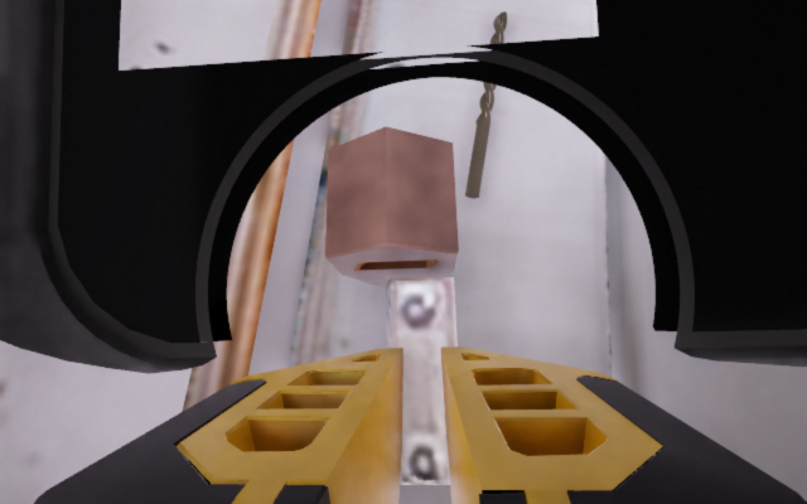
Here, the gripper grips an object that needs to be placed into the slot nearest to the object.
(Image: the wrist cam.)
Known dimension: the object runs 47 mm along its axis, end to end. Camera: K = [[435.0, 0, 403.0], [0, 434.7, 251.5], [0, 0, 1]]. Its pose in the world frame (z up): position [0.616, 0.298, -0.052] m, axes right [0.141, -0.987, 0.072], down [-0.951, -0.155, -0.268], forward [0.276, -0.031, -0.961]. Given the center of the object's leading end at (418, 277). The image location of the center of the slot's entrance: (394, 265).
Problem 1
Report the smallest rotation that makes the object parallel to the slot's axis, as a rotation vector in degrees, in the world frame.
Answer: [-1, 6, -1]

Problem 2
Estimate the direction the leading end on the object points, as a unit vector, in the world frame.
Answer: [0.98, 0.18, 0.11]

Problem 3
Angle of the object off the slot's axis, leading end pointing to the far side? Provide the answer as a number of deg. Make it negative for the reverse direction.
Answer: -6

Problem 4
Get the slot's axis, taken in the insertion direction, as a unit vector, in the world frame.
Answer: [0.99, 0.16, 0.00]

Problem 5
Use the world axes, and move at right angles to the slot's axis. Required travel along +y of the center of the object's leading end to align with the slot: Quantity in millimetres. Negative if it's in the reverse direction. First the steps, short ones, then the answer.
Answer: Move right ≈ -5.6 mm, along [0.16, -0.98, 0.08]
Move to the far side ≈ -0.3 mm, along [0.01, -0.08, -1.00]
y: -5.6 × -0.98 + -0.3 × -0.08 = 5.5 mm
So: 5.5

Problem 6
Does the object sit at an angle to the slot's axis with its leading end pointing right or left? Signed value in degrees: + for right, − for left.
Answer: -1
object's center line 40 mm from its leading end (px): (425, 456)
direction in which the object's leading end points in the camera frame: [-0.03, -0.99, 0.16]
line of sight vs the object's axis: 84 degrees
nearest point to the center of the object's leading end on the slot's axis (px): (395, 277)
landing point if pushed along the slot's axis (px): (418, 265)
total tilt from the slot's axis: 6 degrees
